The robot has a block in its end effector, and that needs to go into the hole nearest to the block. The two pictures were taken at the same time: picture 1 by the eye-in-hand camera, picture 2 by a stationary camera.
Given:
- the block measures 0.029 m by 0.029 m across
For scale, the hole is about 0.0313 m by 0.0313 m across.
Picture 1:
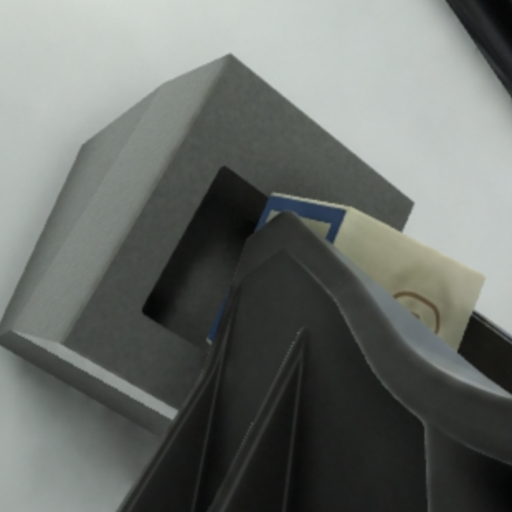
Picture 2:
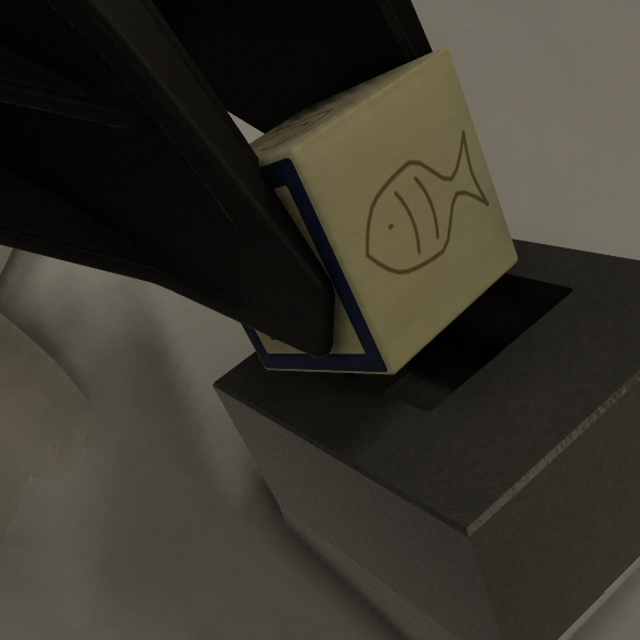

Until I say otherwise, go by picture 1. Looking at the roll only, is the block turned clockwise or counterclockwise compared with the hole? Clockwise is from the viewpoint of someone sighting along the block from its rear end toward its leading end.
Counterclockwise

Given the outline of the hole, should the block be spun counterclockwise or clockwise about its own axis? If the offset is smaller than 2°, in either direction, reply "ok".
Clockwise
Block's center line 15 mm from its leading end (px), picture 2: (345, 225)
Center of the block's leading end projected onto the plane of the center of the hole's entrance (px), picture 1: (282, 292)
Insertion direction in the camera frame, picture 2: [0.36, 0.69, 0.62]
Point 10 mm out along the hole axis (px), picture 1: (275, 279)
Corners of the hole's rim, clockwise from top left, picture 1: (222, 163), (339, 249), (272, 393), (139, 312)
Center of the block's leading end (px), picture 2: (386, 319)
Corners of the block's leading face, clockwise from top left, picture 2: (264, 372), (380, 276), (521, 260), (393, 377)
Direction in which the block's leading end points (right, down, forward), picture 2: [0.44, 0.77, 0.46]
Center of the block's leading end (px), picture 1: (302, 293)

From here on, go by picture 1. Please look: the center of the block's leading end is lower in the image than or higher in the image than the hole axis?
Lower
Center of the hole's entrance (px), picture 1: (247, 278)
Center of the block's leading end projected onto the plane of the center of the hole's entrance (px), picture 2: (399, 356)
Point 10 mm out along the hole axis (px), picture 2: (412, 269)

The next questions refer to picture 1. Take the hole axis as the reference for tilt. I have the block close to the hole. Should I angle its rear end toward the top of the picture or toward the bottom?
Top

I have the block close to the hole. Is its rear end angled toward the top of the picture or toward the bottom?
Bottom
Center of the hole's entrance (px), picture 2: (429, 324)

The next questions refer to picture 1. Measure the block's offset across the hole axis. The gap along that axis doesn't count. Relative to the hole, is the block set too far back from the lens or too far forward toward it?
Too far back from the lens, 8 mm.

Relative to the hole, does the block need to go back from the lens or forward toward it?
Forward toward the lens, 8 mm.

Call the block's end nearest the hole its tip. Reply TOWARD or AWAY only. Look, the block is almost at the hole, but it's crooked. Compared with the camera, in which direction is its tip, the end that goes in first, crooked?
AWAY

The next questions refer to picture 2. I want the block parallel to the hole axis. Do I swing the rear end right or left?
Right

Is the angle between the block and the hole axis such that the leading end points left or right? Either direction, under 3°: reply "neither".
Right

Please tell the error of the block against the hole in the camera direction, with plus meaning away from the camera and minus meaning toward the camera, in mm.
-6 mm
